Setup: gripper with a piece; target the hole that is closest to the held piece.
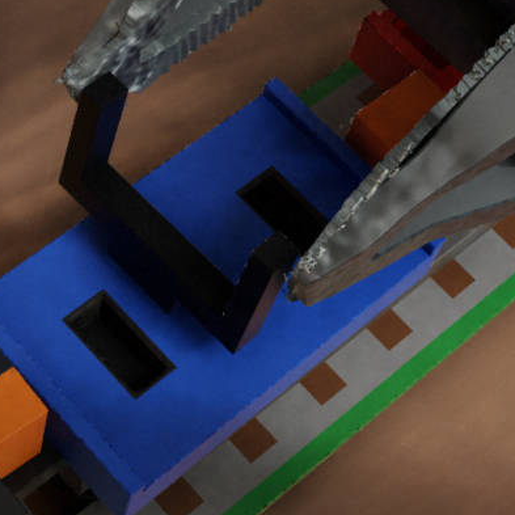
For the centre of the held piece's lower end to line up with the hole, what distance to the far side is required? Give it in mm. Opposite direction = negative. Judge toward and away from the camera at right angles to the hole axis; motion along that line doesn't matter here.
-16.1
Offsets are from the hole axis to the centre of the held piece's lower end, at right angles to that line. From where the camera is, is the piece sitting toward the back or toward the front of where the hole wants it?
back
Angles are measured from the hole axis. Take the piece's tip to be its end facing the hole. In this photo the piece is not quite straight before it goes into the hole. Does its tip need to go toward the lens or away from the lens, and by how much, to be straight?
Away from the lens, 3°
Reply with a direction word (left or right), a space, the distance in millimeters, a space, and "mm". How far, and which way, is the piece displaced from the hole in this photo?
right 2.6 mm
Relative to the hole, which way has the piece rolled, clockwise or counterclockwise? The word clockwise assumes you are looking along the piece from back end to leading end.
Counterclockwise
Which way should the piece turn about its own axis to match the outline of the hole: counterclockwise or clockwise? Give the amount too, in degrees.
Clockwise, 2°
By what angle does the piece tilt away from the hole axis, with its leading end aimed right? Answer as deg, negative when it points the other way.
-3
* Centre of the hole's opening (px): (118, 343)
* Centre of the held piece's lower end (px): (148, 278)
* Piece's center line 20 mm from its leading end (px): (166, 230)
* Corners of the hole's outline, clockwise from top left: (68, 320), (102, 295), (169, 366), (135, 393)
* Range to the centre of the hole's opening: 34.4 cm
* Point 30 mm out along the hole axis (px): (135, 277)
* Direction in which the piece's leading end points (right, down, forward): [-0.20, 0.55, 0.81]
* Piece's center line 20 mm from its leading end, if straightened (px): (160, 233)
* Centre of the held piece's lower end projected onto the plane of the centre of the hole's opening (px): (147, 282)
